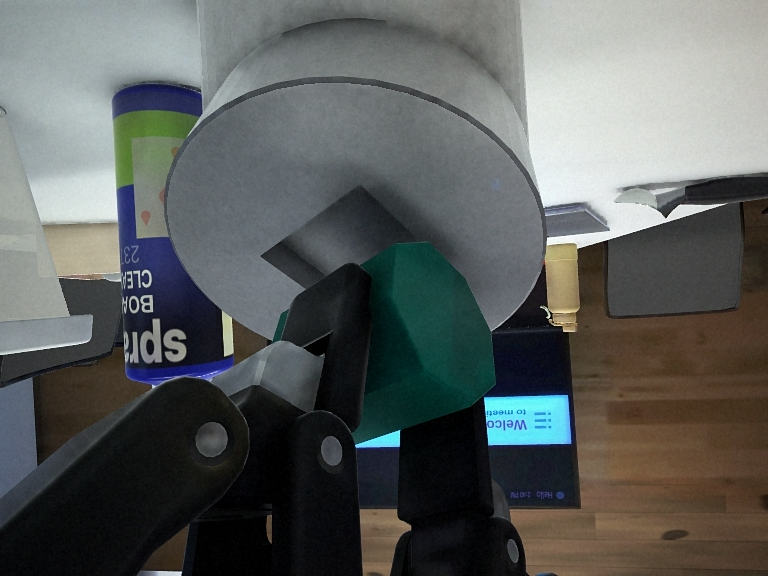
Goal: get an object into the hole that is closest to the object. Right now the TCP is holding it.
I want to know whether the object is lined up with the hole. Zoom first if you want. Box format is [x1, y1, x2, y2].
[180, 90, 650, 560]
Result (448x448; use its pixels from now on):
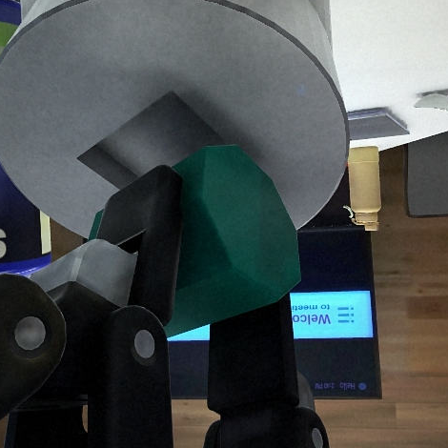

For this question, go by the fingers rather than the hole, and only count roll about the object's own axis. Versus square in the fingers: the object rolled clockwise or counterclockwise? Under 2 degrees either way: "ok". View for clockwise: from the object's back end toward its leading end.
ok

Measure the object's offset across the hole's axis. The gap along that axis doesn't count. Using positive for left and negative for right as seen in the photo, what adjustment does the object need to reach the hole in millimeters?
+10.8 mm

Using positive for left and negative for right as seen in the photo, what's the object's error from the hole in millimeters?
-10.8 mm

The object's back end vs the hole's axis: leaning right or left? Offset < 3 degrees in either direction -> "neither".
neither

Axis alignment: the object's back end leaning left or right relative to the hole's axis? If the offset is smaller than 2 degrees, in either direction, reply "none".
none

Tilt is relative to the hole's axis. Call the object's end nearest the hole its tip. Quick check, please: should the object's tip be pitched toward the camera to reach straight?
Yes

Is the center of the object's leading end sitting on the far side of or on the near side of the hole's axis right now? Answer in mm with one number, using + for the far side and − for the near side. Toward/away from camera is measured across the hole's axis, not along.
-2.7

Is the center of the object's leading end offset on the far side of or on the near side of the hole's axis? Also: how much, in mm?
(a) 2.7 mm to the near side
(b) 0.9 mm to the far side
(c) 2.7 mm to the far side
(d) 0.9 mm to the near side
a
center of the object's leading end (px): x=198, y=192
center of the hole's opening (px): x=165, y=164
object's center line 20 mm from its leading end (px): x=192, y=248
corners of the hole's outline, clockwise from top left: x=75, y=158, x=171, y=89, x=257, y=171, x=161, y=219
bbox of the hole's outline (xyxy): [75, 89, 257, 219]
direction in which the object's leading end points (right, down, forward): [0.09, -0.72, 0.69]

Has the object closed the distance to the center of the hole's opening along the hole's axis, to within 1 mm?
no
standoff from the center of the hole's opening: 12.1 mm
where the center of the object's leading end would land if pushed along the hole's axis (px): x=201, y=163
